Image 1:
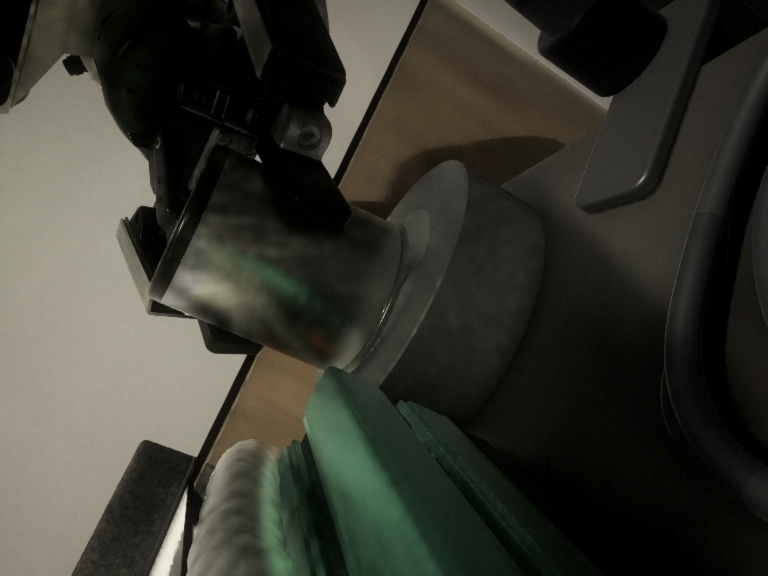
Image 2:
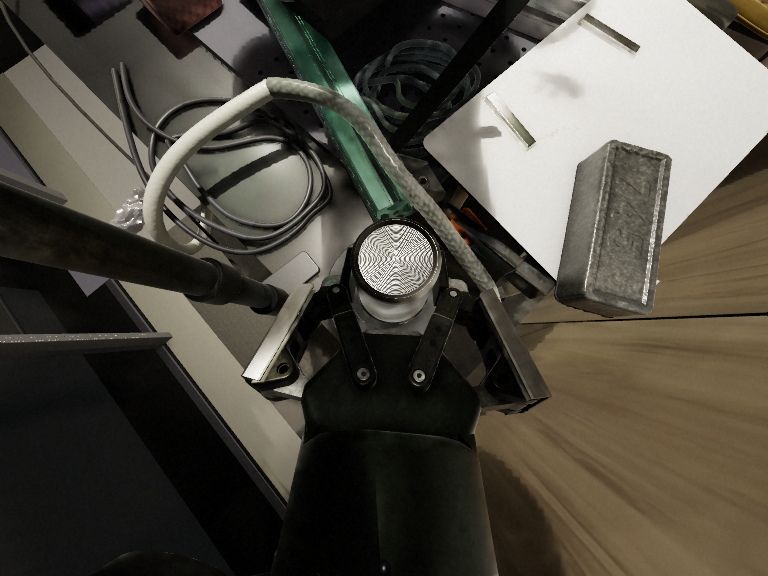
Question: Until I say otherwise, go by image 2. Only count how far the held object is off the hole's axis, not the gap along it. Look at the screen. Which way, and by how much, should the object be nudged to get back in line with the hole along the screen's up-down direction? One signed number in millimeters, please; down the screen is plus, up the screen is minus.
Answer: +2.0 mm
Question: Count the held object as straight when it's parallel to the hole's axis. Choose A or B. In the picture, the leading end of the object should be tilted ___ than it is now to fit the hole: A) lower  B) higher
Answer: B
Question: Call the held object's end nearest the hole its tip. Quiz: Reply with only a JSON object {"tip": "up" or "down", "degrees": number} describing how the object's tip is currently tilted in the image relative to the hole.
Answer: {"tip": "down", "degrees": 6}
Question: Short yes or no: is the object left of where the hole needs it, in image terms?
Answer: No
